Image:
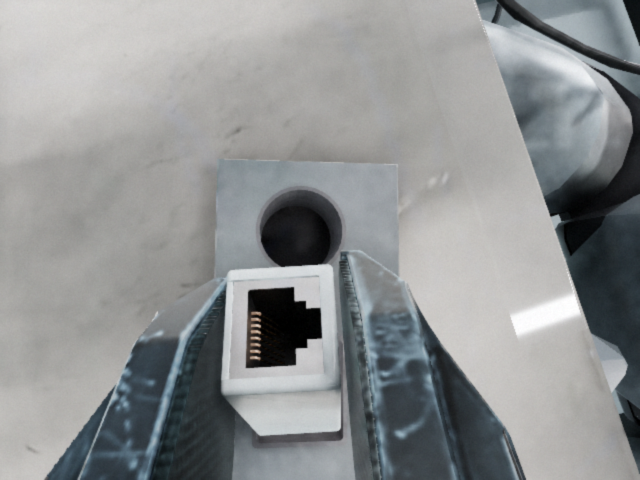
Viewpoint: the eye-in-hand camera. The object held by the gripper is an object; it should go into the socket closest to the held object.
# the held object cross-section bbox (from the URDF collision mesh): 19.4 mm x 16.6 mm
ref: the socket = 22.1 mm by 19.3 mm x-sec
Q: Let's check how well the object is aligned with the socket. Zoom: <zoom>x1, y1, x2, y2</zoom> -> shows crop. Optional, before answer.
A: <zoom>200, 190, 490, 480</zoom>
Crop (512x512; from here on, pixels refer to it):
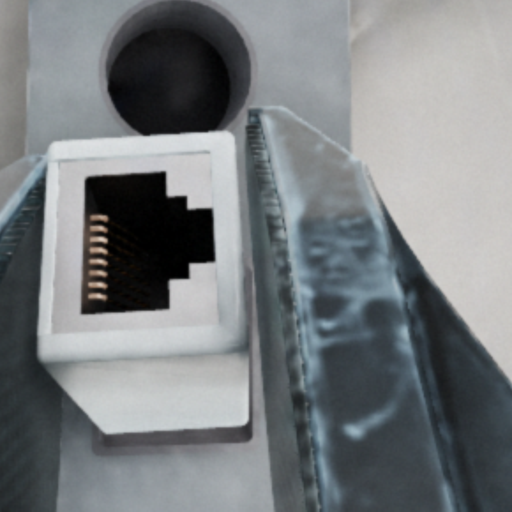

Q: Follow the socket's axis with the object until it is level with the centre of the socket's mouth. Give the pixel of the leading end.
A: [169, 332]

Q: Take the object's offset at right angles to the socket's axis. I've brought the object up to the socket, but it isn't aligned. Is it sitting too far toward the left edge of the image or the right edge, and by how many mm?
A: The left edge, 1.0 mm

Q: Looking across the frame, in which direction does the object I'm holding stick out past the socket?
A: To the left.

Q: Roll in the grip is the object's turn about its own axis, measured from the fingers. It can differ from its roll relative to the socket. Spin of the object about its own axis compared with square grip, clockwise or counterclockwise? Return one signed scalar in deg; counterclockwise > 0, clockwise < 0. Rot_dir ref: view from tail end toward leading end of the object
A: 0

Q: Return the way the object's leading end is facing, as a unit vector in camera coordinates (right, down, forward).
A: [0.04, 0.52, 0.86]

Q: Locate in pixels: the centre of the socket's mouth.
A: [177, 354]

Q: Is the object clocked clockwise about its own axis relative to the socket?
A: No

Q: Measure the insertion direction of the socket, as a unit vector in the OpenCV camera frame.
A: [-0.11, 0.11, 0.99]

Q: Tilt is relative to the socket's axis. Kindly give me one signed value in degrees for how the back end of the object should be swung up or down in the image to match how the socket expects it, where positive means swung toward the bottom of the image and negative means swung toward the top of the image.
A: +25°

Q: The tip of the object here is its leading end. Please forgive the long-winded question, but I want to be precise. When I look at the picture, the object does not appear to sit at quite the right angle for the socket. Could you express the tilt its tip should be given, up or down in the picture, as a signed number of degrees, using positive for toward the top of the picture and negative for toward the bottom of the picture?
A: +25°

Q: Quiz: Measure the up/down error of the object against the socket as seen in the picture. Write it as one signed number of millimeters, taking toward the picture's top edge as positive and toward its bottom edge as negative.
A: +2.8 mm

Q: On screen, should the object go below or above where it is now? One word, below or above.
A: below

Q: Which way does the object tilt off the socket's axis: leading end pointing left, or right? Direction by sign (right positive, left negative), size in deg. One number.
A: 8

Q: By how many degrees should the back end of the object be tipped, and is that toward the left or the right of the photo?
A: 8°, toward the right.

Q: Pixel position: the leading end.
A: [173, 343]

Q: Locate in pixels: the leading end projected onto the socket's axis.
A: [181, 367]

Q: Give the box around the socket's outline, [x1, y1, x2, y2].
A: [99, 265, 252, 447]

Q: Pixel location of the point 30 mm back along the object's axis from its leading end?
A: [147, 256]
